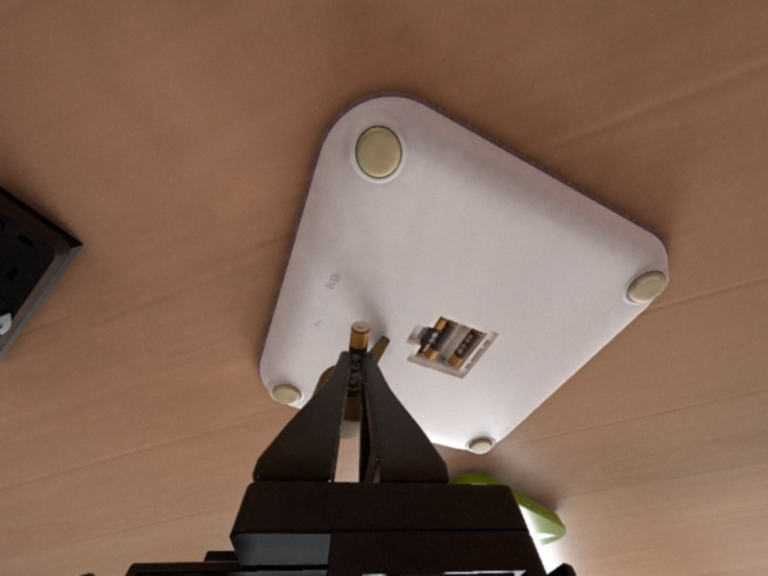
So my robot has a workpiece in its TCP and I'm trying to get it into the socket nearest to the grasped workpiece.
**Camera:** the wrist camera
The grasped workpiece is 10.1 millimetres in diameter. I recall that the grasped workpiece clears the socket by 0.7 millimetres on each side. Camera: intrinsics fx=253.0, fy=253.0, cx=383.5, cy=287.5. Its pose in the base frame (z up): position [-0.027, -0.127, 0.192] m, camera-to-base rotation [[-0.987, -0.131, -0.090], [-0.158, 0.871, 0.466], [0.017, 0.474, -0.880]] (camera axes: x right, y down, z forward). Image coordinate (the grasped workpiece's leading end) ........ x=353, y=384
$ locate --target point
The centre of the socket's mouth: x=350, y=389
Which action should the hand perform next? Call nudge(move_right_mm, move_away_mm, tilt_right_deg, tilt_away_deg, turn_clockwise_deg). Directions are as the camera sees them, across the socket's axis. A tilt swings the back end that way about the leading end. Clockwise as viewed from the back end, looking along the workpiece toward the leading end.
nudge(0.1, 0.2, 14, 5, 0)

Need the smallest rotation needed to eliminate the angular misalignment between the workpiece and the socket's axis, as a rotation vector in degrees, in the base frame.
[0, 0, -15]

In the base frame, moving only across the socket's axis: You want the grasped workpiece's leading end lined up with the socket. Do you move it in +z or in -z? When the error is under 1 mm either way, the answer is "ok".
ok

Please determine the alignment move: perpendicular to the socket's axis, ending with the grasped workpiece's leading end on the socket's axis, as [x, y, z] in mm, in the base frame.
[-0.1, 0.0, -0.2]
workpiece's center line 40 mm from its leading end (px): x=360, y=332
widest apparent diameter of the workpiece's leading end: 17 px
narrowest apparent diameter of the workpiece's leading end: 14 px
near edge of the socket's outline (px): x=347, y=396
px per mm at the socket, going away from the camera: 1.3
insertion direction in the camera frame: [-0.39, 0.81, 0.43]
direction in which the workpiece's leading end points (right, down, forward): [-0.15, 0.87, 0.47]

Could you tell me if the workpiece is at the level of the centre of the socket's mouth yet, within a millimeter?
no
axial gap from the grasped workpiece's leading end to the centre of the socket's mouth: 0.005 m
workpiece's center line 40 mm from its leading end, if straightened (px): x=378, y=335
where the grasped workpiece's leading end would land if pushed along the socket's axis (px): x=350, y=389
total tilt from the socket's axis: 15°
